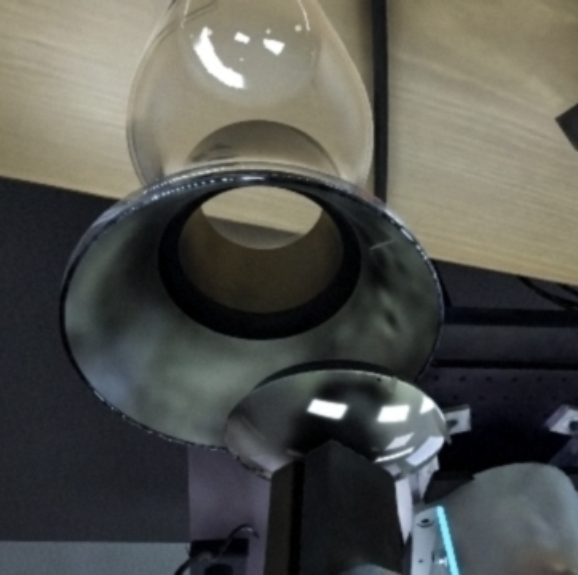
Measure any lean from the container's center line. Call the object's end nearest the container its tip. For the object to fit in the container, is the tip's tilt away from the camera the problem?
No

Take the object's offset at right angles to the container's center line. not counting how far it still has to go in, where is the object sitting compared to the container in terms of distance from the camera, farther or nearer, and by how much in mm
farther, 21.2 mm

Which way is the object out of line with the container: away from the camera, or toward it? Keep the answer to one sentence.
It is out of line away from the camera.

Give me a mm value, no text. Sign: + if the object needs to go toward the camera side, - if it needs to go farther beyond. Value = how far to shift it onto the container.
21.2

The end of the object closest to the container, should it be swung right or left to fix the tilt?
It should be swung left.

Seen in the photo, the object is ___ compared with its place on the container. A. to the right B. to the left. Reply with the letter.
A
